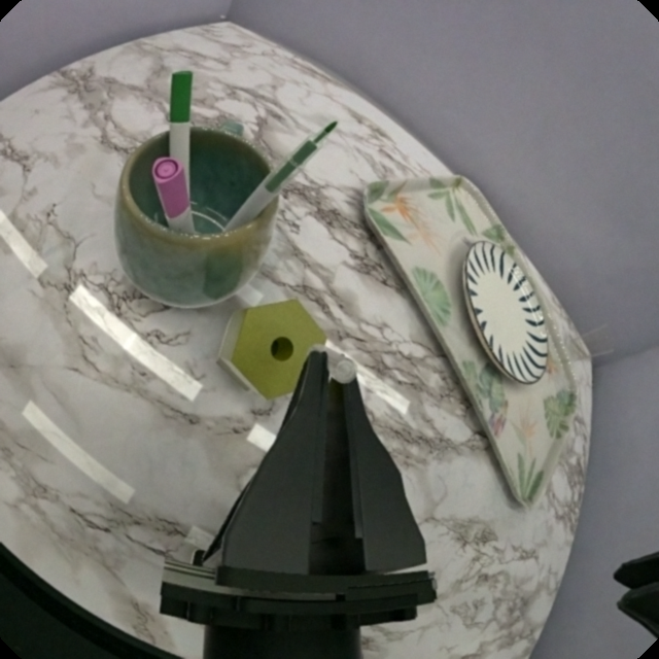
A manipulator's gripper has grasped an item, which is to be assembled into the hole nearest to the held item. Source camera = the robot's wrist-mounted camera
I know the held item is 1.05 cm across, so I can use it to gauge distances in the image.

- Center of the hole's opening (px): [282, 349]
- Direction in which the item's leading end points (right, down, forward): [-0.27, -0.06, 0.96]
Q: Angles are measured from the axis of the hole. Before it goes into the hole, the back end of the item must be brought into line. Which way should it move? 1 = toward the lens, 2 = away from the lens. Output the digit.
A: 2
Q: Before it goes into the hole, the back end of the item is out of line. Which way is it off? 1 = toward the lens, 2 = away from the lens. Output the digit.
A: 1
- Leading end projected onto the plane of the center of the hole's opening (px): [290, 350]
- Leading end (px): [317, 354]
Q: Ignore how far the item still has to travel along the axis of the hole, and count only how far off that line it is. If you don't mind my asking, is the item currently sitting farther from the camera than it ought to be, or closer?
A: farther
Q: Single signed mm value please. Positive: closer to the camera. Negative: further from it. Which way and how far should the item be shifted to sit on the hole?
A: 4.9
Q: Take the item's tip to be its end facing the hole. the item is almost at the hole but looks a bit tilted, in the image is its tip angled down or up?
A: its tip is angled up.
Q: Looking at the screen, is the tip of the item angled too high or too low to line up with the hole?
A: Too high
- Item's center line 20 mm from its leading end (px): [329, 361]
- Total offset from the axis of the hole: 5.0 mm
